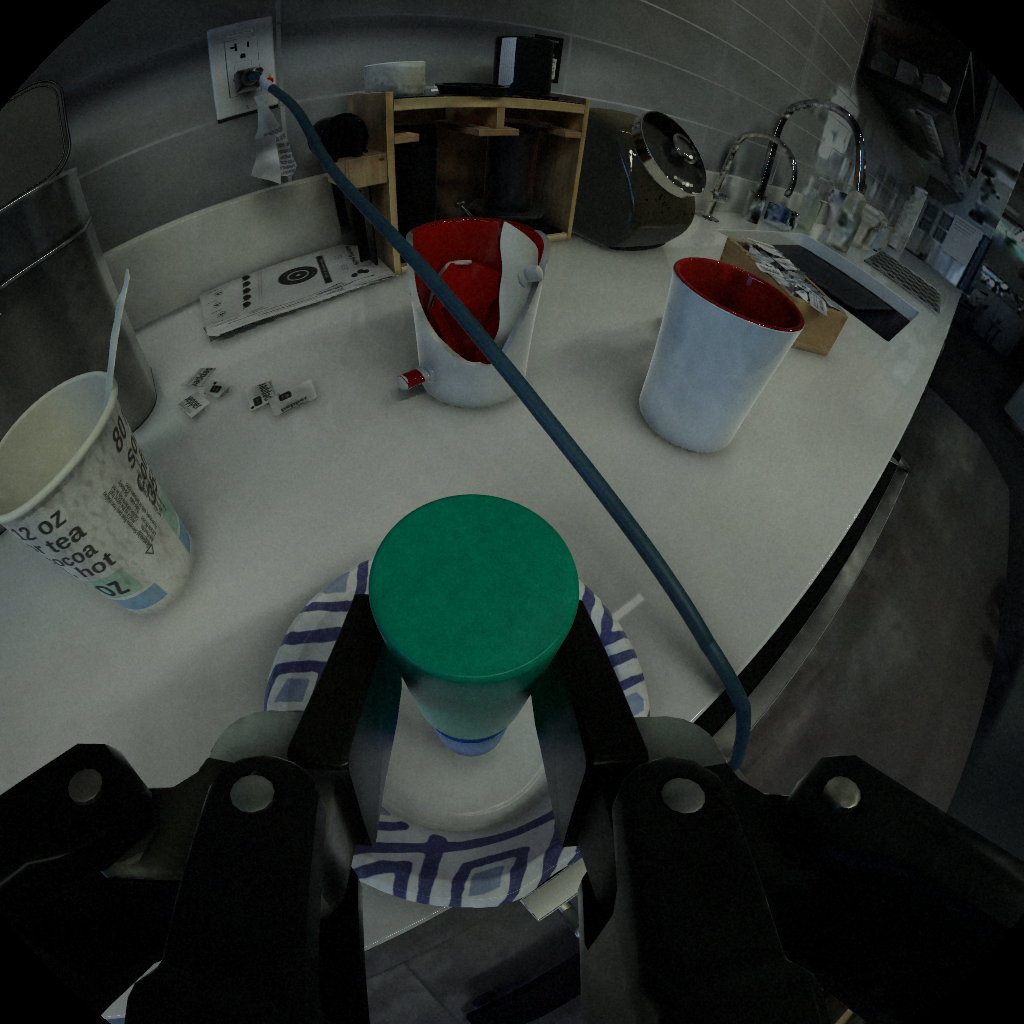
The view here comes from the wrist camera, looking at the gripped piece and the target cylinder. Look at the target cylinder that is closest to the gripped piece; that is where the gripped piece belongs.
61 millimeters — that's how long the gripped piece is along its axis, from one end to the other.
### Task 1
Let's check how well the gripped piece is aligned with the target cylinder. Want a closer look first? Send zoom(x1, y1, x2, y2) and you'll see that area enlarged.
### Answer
zoom(270, 490, 610, 830)
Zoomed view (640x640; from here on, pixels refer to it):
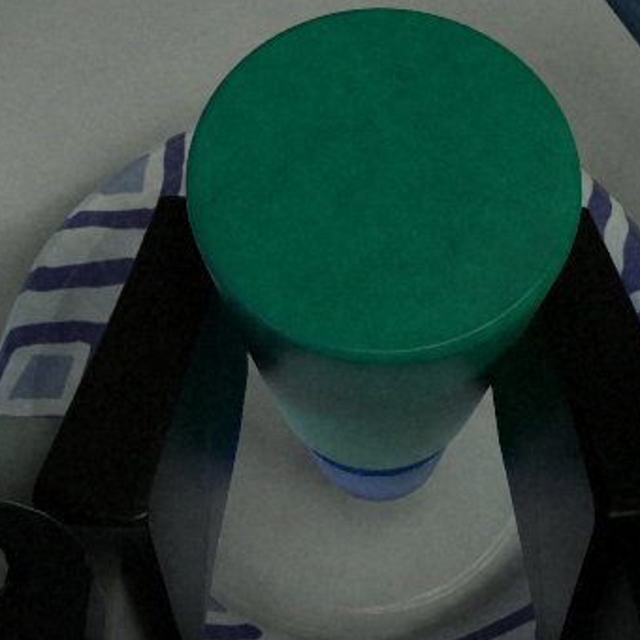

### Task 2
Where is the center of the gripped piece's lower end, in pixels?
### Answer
(375,368)

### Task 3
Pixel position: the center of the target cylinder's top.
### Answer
(375,389)

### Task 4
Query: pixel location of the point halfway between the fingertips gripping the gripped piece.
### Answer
(378,294)

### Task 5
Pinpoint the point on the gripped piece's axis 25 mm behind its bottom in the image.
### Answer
(377,314)

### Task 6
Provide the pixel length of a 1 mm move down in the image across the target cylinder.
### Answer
5.8

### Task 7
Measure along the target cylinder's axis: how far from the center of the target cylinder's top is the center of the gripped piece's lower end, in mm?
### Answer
Unclear when looking along the axis: probably 15 to 31 mm. A look from the side would settle it.

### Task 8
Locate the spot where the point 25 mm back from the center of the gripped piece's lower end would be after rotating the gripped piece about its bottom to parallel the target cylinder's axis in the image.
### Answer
(374,314)

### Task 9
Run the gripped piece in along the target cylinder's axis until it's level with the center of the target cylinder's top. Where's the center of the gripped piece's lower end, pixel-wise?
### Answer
(376,404)

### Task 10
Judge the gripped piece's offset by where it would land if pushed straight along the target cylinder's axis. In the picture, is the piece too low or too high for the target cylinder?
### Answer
It's too low in the picture.

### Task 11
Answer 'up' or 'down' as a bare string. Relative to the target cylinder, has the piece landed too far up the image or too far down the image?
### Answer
down

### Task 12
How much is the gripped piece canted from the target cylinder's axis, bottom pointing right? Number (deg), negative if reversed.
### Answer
-0.8

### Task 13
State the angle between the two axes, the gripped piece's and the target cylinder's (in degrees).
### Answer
0.8

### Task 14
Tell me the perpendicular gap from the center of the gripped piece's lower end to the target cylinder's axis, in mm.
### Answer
2.6
